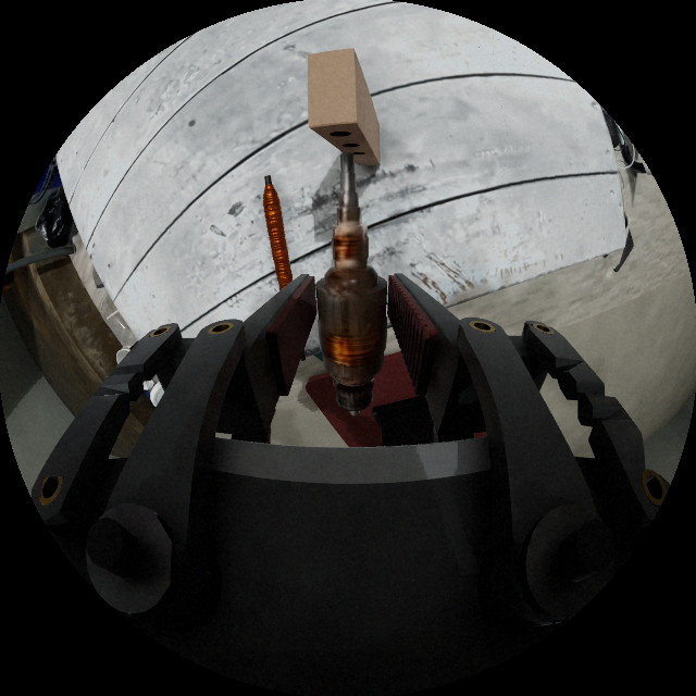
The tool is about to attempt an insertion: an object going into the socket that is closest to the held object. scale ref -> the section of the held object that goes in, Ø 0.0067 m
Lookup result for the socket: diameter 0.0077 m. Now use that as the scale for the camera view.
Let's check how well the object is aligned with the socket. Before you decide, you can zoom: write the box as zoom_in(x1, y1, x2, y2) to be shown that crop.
zoom_in(280, 110, 390, 220)
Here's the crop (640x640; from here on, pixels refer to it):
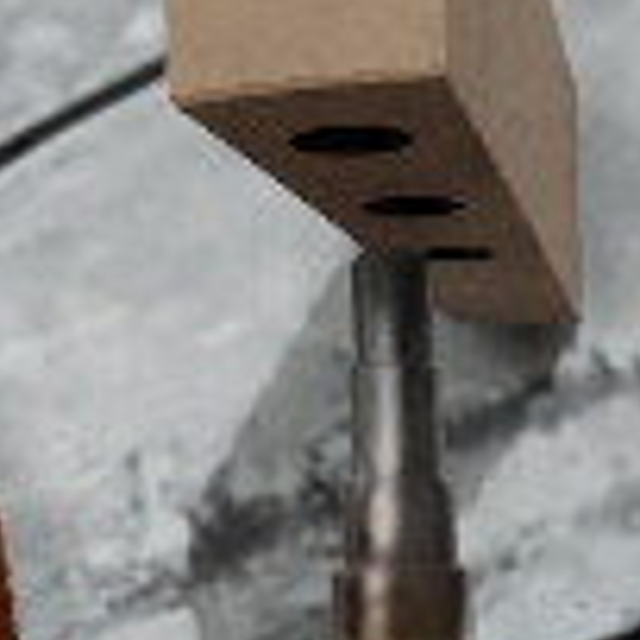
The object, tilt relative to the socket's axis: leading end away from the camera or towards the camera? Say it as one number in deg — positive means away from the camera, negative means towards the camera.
1
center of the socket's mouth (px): (412,206)
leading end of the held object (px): (390,255)
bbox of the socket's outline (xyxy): [360, 195, 463, 217]
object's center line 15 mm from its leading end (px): (397,445)
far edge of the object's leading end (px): (390,262)
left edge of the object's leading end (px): (349,256)
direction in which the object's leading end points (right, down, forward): [-0.03, -0.83, -0.56]
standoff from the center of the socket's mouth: 4.9 mm
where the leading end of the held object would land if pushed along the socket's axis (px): (388,195)
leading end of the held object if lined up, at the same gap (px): (414,265)
